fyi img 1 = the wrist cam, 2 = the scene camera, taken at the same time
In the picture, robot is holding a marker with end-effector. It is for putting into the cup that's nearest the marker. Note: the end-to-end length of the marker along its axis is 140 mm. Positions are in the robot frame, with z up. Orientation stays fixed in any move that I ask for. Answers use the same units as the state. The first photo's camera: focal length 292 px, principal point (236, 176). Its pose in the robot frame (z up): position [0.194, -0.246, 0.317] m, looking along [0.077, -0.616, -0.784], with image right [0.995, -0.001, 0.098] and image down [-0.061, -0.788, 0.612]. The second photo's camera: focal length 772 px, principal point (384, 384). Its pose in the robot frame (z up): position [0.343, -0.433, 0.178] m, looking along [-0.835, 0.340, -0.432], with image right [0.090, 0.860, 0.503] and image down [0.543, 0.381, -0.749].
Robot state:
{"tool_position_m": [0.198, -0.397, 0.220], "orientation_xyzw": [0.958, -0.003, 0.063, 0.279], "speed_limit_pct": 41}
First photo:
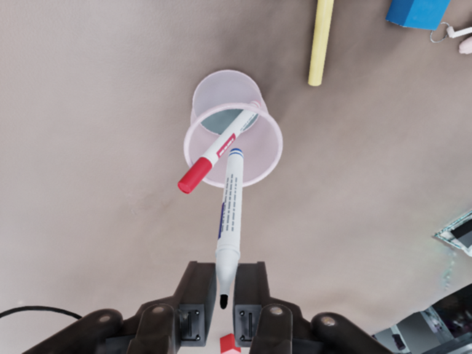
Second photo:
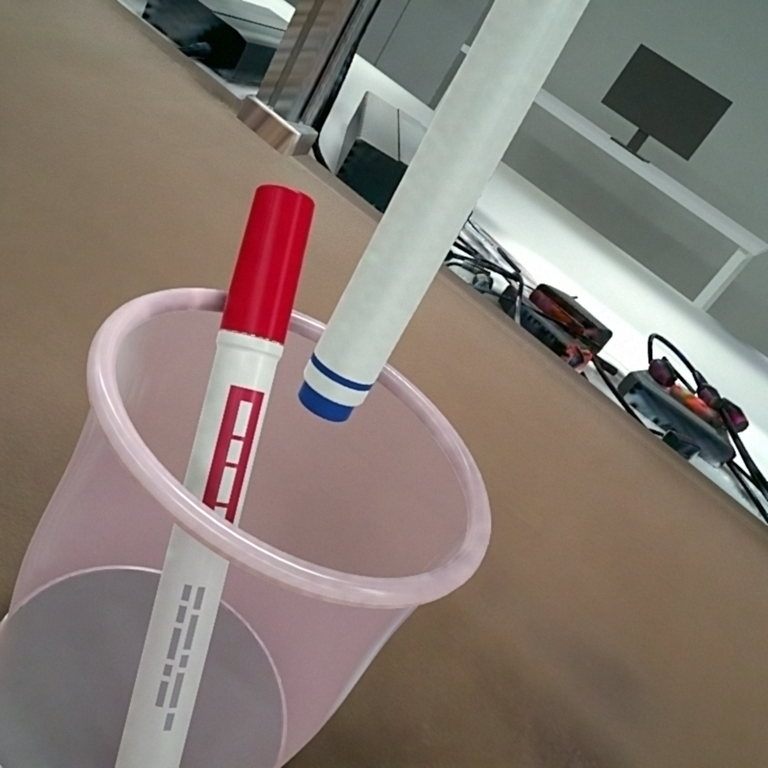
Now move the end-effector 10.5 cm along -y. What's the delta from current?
[0.000, -0.105, 0.000]

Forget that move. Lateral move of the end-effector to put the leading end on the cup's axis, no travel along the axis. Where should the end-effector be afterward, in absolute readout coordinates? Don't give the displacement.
[0.197, -0.397, 0.220]
